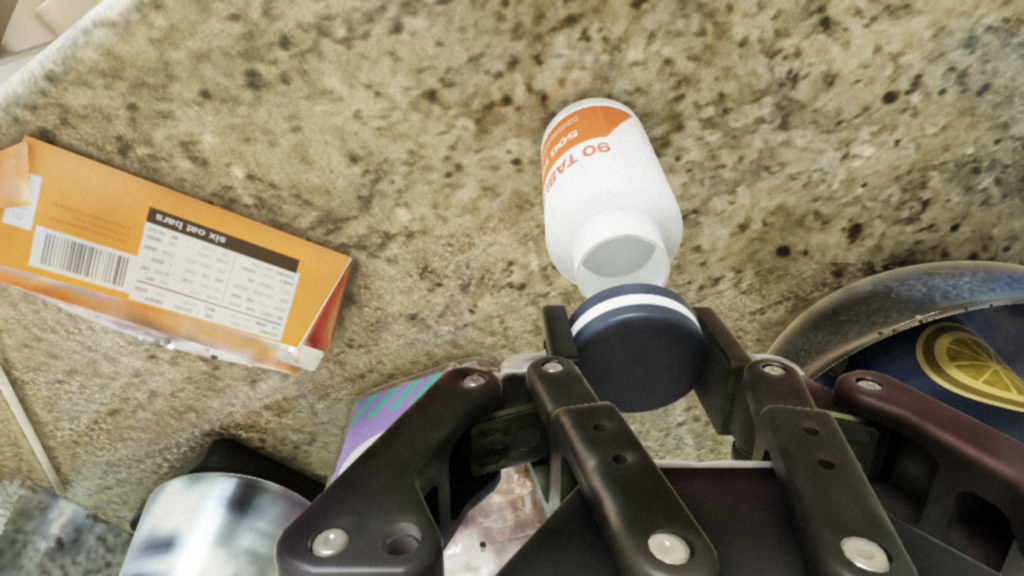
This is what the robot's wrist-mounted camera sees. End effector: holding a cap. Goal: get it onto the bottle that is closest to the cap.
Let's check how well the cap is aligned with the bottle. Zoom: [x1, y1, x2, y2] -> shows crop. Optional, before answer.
[470, 160, 730, 420]
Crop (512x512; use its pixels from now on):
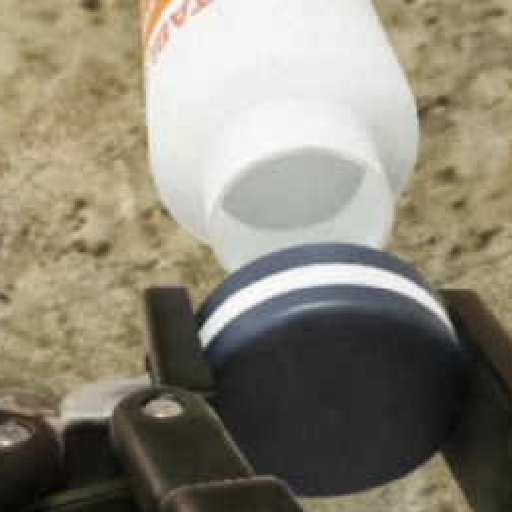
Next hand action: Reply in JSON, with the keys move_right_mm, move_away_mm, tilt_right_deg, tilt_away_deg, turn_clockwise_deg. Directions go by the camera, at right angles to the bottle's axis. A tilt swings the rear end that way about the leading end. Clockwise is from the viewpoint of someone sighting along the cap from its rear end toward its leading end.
{"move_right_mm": 2.1, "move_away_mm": -2.7, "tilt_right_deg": 0, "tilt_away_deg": 1, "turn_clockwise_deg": 0}
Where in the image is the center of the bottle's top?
x=300, y=223
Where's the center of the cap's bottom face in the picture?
x=314, y=344
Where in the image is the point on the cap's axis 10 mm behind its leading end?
x=325, y=389
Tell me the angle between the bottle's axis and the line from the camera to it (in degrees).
37.6
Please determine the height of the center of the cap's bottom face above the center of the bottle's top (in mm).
26.8
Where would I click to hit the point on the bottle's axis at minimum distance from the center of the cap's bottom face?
x=325, y=328
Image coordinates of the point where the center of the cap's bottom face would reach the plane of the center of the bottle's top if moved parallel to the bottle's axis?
x=291, y=238
